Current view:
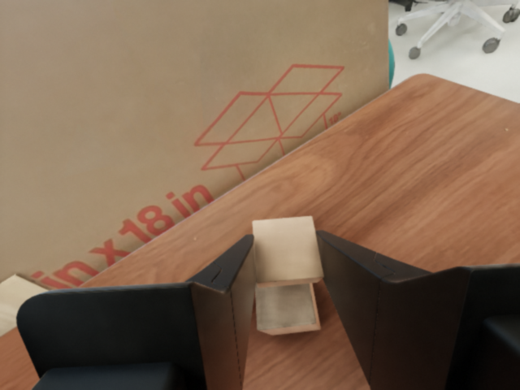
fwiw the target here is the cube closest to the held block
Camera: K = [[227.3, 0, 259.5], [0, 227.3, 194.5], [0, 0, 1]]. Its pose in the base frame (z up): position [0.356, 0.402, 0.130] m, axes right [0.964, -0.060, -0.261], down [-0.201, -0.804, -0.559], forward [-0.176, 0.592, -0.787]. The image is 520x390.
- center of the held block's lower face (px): (284, 255)
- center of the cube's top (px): (282, 294)
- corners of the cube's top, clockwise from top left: (253, 269), (305, 261), (316, 324), (256, 330)
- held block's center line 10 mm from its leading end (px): (285, 250)
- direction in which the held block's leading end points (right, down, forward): [0.03, 0.49, 0.87]
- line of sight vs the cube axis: 15.3°
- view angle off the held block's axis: 14.6°
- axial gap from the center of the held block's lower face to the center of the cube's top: 10.4 mm
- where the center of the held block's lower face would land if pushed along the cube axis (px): (287, 262)

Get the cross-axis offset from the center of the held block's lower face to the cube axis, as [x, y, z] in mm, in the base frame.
[-4.8, -15.7, 0.0]

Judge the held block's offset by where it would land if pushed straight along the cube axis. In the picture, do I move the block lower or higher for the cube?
Move it lower in the picture.

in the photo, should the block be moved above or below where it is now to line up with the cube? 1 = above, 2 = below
2

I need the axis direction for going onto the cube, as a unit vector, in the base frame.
[0.00, 0.00, -1.00]

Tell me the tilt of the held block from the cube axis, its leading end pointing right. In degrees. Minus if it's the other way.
-13.2

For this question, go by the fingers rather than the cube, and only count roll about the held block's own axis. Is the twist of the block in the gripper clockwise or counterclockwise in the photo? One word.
counterclockwise

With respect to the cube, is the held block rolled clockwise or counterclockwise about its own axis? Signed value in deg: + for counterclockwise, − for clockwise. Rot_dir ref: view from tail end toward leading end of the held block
0.0

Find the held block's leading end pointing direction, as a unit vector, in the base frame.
[-0.22, 0.12, -0.97]

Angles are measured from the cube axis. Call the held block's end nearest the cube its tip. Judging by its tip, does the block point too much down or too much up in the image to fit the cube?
up

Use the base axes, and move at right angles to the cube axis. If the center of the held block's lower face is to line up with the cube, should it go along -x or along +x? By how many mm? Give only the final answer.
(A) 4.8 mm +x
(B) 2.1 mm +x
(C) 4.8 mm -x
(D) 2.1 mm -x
C
